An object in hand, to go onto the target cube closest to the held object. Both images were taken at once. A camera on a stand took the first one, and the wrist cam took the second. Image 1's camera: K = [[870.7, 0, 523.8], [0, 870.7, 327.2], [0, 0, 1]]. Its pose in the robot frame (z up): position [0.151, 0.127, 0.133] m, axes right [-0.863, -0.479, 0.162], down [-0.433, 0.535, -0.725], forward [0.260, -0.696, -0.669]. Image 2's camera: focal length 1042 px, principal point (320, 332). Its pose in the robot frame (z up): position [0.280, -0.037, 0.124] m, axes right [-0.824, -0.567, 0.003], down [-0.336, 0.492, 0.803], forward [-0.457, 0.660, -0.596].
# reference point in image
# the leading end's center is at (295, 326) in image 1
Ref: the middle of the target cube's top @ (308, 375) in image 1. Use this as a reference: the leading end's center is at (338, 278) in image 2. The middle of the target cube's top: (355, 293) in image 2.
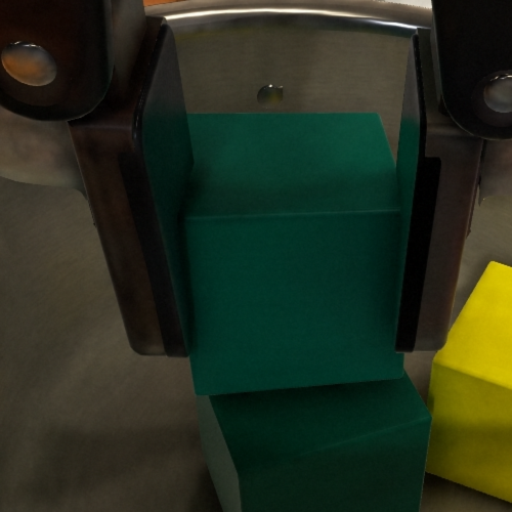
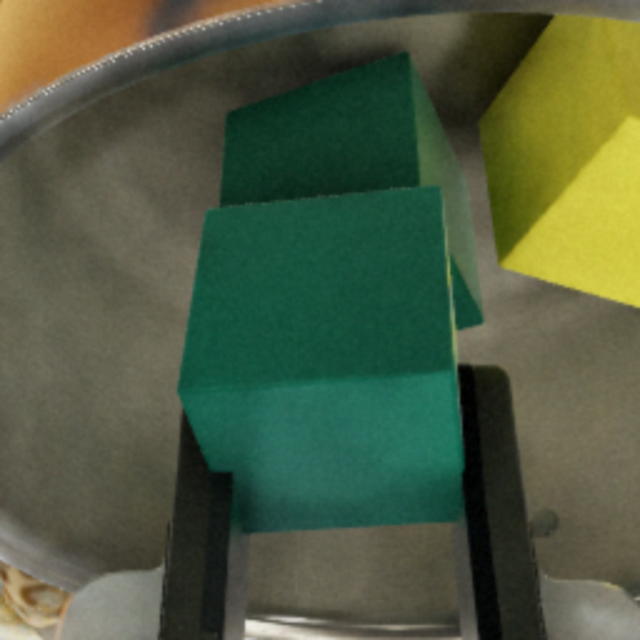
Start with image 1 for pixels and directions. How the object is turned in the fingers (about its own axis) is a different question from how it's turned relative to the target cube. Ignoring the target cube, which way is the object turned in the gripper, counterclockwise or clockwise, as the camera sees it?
It's turned counterclockwise in the gripper.
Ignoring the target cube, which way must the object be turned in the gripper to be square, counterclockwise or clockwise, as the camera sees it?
It must be turned clockwise in the gripper.
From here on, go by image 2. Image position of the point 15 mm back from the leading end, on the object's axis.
(336, 365)
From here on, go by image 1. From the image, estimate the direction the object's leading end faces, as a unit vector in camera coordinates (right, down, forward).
[-0.12, 0.79, 0.61]
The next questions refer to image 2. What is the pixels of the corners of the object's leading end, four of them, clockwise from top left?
(203, 206), (441, 181), (457, 342), (252, 359)
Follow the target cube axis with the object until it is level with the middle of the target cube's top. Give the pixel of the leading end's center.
(338, 259)
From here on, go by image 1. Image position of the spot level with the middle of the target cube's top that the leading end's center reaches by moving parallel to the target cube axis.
(295, 341)
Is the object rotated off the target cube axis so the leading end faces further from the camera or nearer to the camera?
nearer
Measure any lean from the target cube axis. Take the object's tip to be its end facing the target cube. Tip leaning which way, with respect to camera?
Toward the camera.
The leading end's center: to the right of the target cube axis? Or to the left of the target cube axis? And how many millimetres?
left, 2 mm
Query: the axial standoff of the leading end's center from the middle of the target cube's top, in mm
3 mm
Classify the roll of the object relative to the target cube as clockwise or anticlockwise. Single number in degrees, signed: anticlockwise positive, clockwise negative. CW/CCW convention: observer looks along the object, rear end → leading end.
-14
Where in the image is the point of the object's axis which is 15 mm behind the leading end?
(291, 245)
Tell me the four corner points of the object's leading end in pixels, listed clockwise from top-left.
(197, 278), (376, 268), (404, 380), (194, 398)
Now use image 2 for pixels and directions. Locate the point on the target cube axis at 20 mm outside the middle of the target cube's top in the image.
(358, 415)
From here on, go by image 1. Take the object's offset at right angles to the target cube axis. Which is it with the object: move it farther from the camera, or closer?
Move it closer to the camera, 7 mm.
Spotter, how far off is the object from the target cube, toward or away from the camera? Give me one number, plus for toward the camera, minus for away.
-7 mm
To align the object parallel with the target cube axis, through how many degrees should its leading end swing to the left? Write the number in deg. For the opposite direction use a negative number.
1
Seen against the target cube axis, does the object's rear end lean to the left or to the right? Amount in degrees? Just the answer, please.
left, 1°
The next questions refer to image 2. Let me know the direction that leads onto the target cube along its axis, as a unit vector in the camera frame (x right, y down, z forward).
[0.00, -0.80, 0.60]
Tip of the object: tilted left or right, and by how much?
Right by 2°
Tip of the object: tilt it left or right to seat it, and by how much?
Left by 2°
